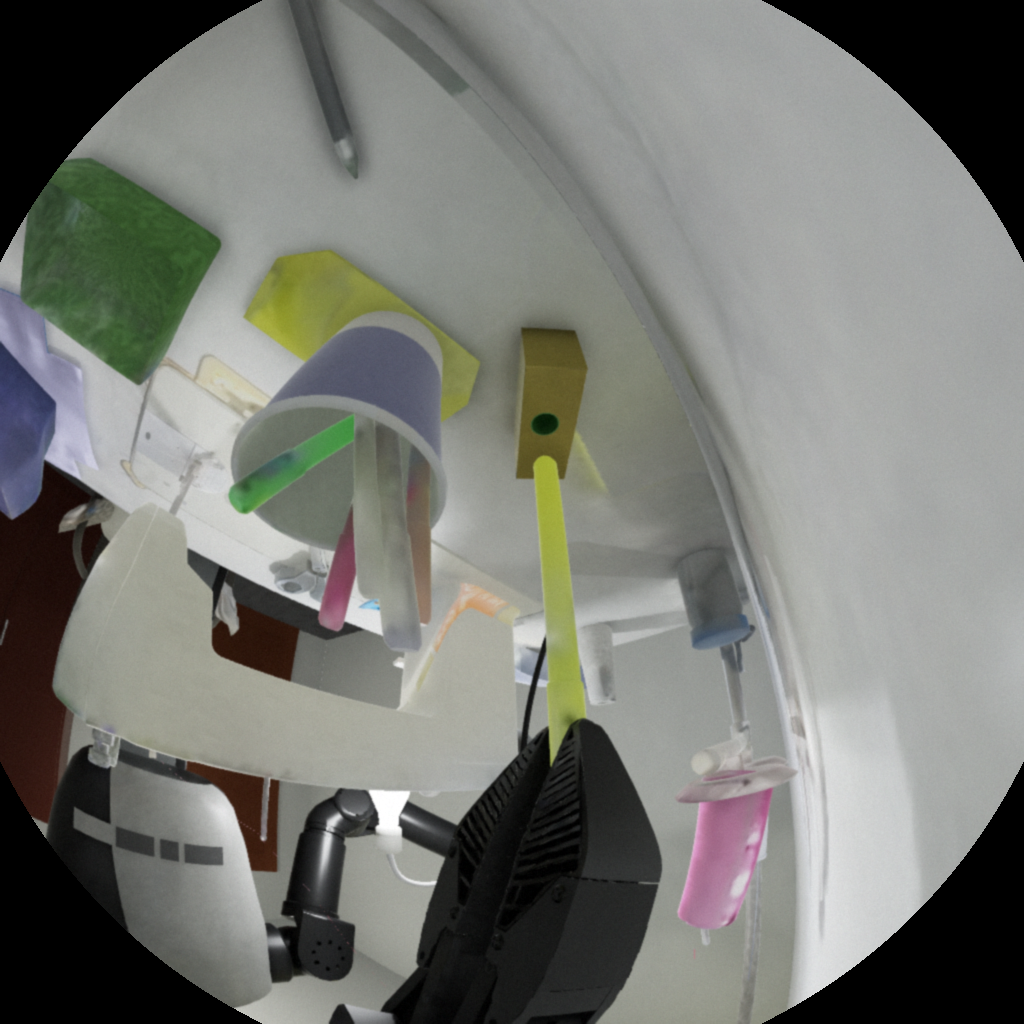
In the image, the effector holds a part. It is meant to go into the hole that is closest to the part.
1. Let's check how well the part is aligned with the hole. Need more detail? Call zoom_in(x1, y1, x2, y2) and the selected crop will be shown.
zoom_in(440, 370, 610, 540)
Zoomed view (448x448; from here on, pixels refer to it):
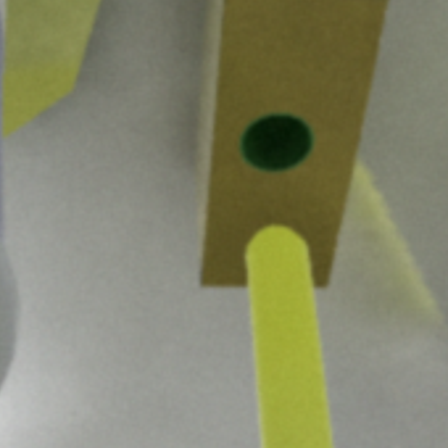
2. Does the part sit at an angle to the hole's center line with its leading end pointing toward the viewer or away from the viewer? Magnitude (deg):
1° away
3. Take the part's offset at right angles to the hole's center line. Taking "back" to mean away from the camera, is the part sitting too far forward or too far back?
too far back
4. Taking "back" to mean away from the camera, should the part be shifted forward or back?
forward
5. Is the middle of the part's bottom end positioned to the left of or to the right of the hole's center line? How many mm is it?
2.5 mm left
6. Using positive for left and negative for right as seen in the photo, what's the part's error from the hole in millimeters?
+2.5 mm
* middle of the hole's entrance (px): [276, 143]
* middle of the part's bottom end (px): [274, 240]
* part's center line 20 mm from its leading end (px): [283, 326]
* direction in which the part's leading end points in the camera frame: [-0.02, -0.80, 0.60]
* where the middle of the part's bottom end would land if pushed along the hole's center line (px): [265, 161]
